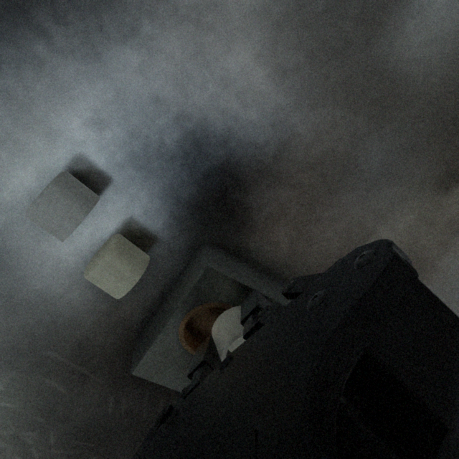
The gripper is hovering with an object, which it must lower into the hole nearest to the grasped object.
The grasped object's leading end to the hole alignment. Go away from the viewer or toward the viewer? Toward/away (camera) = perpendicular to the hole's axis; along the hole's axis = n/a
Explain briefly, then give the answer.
Leading end at (236, 326), hole at (213, 331)
Gap along the axis ≈ 3.2 mm
Pushed straight in, it lands at (235, 321)
Its miss has a component of 5.3 px toward the viewer
Scale that way ≈ 2.23 px/mm
Offset = 5.3 / 2.23 = 2.4 mm
Final answer: Away
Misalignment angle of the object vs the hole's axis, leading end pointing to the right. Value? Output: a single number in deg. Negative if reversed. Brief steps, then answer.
Leading end at (236, 326)
10 mm back along its center line: (245, 345)
If it were straight, that would be at (241, 346)
The difference has a component of 4.1 px to the right
At about 3.05 px/mm, that's 4.1 / 3.05 = 1.3 mm
Its back end leans asin(1.3 / 10) = 7° that way, so its leading end points to the left
Final answer: -7
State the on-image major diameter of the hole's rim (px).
59 px
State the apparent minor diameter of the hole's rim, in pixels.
47 px
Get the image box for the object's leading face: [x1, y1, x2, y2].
[211, 304, 261, 348]
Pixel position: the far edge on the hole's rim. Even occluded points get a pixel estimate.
(218, 354)
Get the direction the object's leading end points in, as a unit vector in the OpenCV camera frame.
[-0.27, -0.36, 0.89]
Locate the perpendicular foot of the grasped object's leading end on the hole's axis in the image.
(214, 337)
